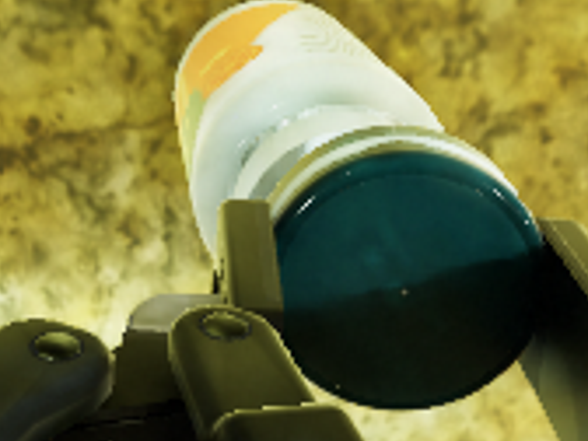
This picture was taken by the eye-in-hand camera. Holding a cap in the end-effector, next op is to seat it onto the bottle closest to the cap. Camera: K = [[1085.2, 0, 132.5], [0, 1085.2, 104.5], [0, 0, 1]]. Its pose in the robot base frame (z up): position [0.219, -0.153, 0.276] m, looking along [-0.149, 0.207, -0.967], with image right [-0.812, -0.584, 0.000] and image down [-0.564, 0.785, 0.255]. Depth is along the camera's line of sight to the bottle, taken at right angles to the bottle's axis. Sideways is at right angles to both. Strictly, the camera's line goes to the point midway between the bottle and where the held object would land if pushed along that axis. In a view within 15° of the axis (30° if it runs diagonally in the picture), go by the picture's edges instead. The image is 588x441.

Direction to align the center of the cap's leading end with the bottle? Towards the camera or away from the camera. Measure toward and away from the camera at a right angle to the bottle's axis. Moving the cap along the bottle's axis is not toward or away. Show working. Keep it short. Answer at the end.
Leading end at (389, 249), bottle at (350, 238)
Gap along the axis ≈ 18.1 mm
Pushed straight on, it lands at (364, 208)
Its miss has a component of 20.2 px towards the camera
Scale that way ≈ 5.49 px/mm
Offset = 20.2 / 5.49 = 3.7 mm
Answer: away
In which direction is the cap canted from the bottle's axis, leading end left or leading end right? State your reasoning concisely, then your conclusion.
Leading end at (389, 249)
10 mm back along its center line: (399, 278)
If it were straight, that would be at (404, 275)
The difference has a component of 5.9 px left
At about 7.01 px/mm, that's 5.9 / 7.01 = 0.8 mm
Its tail end leans asin(0.8 / 10) = 5° that way, so its leading end points right
Answer: right
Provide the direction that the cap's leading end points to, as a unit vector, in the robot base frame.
[-0.04, -0.07, -1.00]
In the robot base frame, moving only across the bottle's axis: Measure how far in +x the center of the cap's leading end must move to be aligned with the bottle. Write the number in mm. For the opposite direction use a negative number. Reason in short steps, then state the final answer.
Move right ≈ -4.5 mm, along [-0.41, -0.91, 0.00]
Move away from the camera ≈ 3.7 mm, along [-0.91, 0.41, 0.00]
x: -4.5 × -0.41 + 3.7 × -0.91 = -1.5 mm
Answer: -1.5
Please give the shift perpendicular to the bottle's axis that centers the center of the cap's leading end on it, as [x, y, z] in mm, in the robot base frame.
[-1.5, 5.7, 0.0]
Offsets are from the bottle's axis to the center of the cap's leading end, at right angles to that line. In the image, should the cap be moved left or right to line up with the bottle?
Left
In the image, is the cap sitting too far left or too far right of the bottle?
Right
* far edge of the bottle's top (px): (400, 328)
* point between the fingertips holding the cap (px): (389, 263)
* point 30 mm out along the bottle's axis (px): (390, 316)
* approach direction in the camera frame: [0.00, -0.26, 0.97]
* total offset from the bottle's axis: 5.8 mm
